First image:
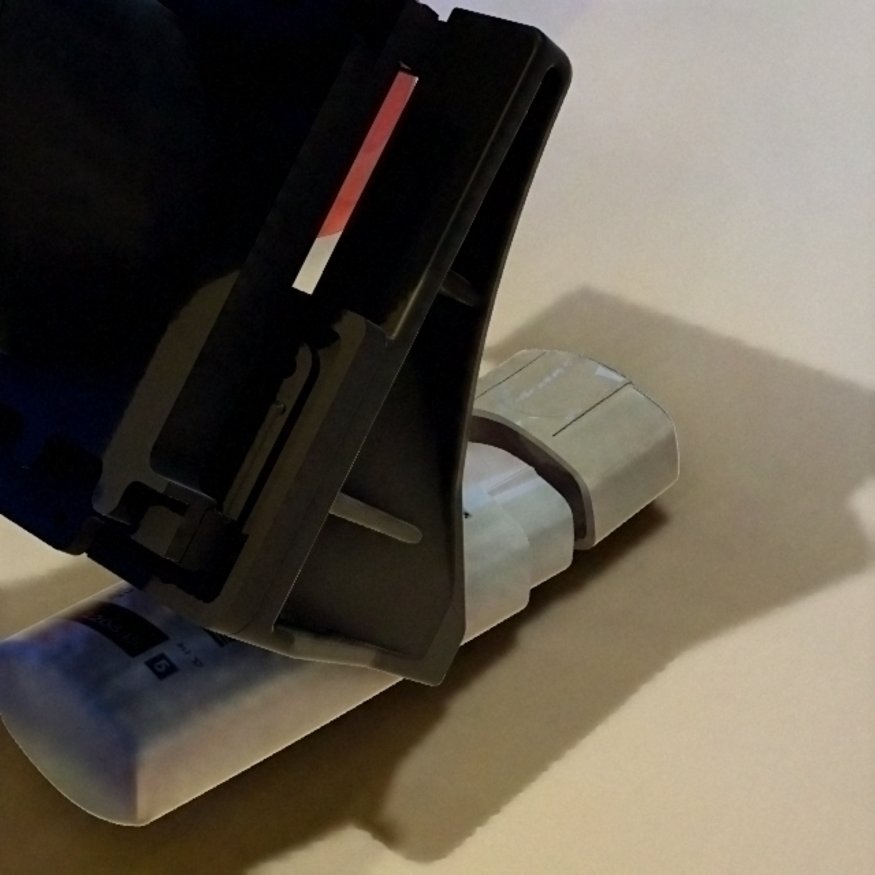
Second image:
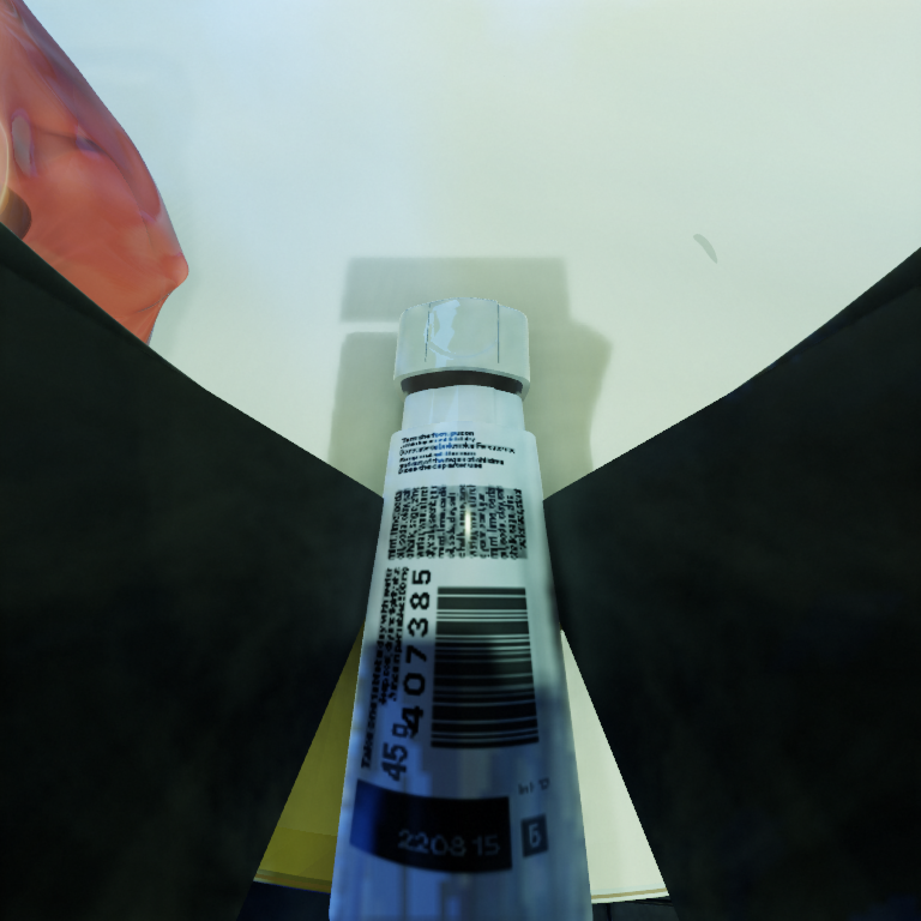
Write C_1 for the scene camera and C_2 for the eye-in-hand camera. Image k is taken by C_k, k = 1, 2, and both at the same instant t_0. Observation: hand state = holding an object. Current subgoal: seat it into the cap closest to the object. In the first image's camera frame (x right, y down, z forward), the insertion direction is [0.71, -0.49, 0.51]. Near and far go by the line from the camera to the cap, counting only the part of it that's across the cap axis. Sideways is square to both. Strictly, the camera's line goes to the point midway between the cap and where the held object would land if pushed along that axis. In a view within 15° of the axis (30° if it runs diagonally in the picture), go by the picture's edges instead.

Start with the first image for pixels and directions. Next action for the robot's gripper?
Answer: Tilt the object's rear end 7° down in the image and 8° farther from the camera, pivoting on its leading end. Shift the object 2.9 mm up in the image and 2.1 mm closer to the camera. Then slide it straight in.
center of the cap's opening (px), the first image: (511, 476)
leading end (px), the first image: (500, 503)
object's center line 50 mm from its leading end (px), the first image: (315, 600)
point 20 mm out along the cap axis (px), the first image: (442, 527)
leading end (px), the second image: (463, 409)
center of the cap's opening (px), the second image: (461, 392)
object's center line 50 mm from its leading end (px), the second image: (463, 559)
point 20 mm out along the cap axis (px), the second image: (460, 447)
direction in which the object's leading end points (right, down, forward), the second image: [0.01, -0.89, 0.45]
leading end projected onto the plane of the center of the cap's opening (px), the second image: (463, 397)
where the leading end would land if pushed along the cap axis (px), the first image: (515, 491)

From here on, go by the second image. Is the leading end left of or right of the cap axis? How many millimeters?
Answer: right, 0.6 mm

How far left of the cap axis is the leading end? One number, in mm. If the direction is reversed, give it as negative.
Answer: -0.6
